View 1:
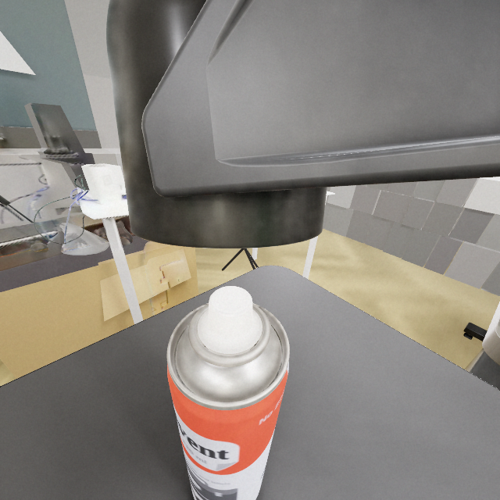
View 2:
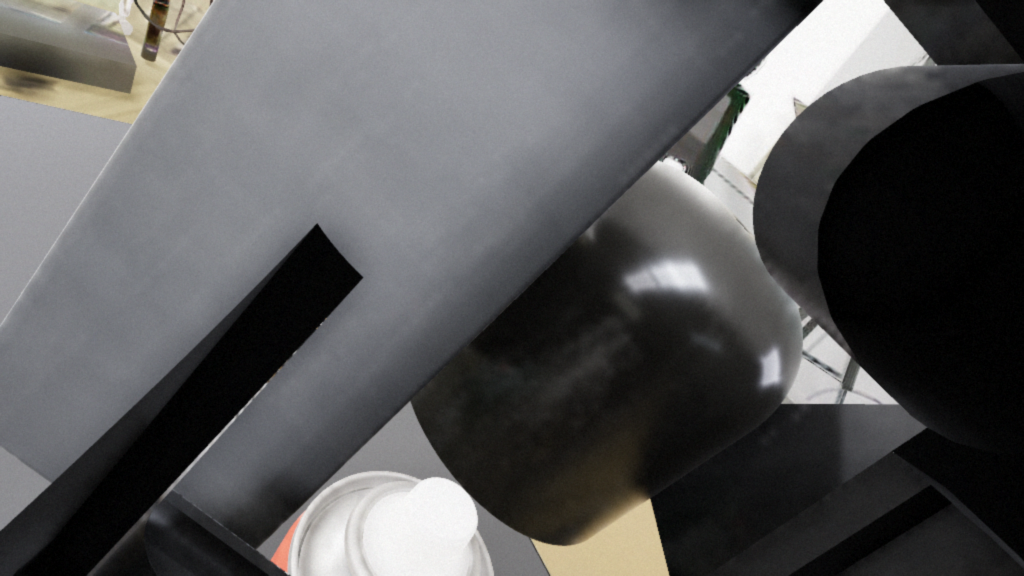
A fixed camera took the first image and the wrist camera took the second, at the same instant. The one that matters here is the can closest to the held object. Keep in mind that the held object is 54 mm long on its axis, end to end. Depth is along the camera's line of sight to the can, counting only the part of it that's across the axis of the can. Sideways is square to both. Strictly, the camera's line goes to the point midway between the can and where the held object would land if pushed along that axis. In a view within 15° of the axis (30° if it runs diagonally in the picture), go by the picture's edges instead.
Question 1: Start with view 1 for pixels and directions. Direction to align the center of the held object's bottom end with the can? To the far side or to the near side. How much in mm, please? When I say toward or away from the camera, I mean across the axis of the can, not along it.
1.3 mm to the far side

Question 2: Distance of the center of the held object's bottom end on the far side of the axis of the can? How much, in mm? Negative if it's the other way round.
-1.3

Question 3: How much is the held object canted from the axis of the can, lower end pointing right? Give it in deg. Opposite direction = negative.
1.3

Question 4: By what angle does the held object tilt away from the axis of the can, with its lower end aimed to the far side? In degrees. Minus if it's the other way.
-12.1
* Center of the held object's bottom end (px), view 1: (230, 223)
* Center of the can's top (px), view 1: (231, 298)
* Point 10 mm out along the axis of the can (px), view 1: (231, 276)
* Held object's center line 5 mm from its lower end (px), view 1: (230, 206)
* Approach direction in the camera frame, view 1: [-0.06, 0.87, 0.48]
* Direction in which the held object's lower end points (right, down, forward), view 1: [-0.02, 0.96, 0.29]
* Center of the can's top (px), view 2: (446, 508)
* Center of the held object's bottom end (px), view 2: (512, 412)
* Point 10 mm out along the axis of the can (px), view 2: (468, 480)
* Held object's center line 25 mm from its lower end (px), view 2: (608, 333)
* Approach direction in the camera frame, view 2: [-0.50, 0.73, 0.46]
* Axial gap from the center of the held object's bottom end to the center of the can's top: 30.2 mm
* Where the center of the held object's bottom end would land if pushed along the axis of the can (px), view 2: (441, 502)
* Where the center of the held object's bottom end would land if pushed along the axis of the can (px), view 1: (229, 300)
